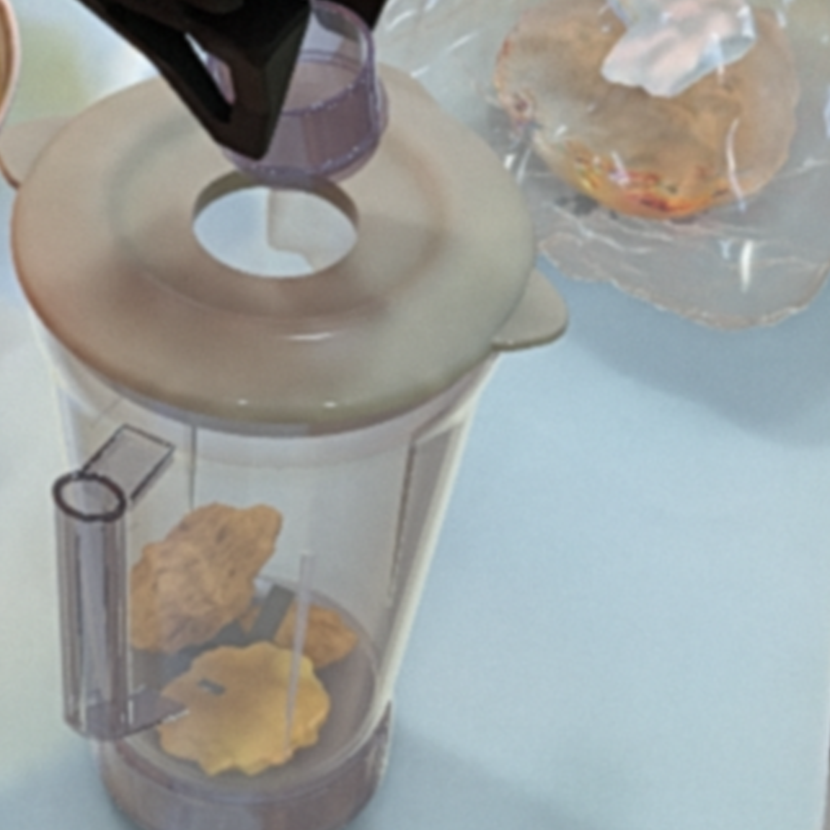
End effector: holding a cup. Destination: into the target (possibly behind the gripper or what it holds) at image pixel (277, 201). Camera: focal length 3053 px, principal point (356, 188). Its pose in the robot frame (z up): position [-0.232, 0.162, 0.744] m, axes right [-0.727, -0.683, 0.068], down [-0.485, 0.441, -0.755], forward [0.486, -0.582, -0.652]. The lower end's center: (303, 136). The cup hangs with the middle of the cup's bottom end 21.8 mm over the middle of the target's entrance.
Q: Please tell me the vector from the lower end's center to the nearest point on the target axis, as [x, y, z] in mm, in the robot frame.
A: [3.4, 4.7, 0.0]

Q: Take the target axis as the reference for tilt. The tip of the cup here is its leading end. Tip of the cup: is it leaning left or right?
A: Right.

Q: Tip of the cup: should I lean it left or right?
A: Left.

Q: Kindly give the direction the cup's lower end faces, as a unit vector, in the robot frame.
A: [-0.07, -0.18, -0.98]

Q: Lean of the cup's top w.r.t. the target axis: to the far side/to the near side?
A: near side

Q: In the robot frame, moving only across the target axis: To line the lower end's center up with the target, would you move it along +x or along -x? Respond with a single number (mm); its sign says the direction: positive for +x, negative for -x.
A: 3.4

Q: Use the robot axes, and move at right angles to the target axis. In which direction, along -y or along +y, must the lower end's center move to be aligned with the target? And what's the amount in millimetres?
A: 4.7 mm +y
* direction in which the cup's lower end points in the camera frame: [0.11, 0.69, 0.71]
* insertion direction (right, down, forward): [-0.07, 0.76, 0.65]
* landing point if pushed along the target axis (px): (299, 200)
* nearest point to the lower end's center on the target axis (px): (281, 138)
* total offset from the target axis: 5.8 mm
